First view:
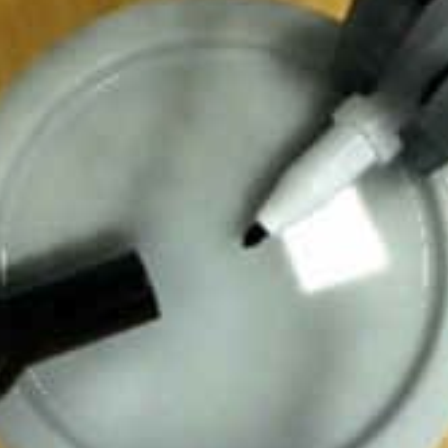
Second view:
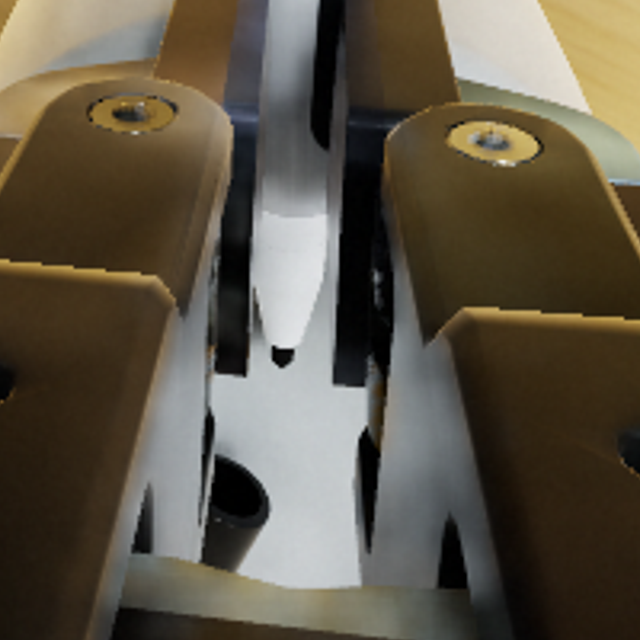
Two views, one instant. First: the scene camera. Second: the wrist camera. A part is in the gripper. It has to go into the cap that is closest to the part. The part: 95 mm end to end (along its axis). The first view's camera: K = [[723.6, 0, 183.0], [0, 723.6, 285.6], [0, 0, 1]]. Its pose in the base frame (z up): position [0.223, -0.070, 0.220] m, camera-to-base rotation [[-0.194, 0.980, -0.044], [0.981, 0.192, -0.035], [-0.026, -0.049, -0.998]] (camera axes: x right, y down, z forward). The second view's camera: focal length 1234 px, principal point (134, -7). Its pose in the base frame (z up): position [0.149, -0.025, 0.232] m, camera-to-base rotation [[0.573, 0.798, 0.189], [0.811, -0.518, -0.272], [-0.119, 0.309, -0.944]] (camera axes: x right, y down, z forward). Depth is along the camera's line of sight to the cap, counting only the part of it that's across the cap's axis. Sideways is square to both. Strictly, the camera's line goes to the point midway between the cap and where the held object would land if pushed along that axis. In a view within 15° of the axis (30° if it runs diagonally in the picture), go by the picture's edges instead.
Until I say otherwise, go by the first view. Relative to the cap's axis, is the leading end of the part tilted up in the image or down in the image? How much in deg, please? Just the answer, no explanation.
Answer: down, 23°
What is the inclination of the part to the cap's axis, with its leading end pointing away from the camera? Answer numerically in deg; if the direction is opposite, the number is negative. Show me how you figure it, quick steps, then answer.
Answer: If it were straight, the part would be seen about 95° from end-on
It's seen about 92° from end-on
Its rear end leans 95 - 92 = 3° toward the camera, so its leading end points away from the camera
Final answer: 3
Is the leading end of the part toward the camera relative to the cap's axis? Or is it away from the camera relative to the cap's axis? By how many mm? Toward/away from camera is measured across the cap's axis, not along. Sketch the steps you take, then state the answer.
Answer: The first view: leading end at (241, 248), cap at (149, 282)
The second view: leading end at (281, 369), cap at (228, 488)
Let g be the gap along the axis, d the offset away from the first view's camera, and s the offset downward in the first view
s ≈ 0.0 mm
In the first view it looks 13.3 mm out along the axis: 1.0 g + 0.04 d = 13.3
In the second view it looks 12.6 mm out along the axis: 0.81 g + 0.55 d + 0.21 s = 12.6
Solving: g = 13.2 mm, d = 3.5 mm
Final answer: away, 3.5 mm
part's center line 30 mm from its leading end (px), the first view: (407, 93)
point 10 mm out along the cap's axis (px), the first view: (221, 255)
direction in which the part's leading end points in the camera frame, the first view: [-0.73, 0.68, 0.06]
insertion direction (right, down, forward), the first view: [-0.94, 0.35, 0.00]
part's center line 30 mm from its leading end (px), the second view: (297, 109)
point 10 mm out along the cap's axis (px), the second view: (269, 415)
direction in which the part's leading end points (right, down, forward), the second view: [0.00, 0.92, 0.38]
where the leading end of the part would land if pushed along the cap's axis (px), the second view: (228, 464)
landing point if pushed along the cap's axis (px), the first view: (150, 282)
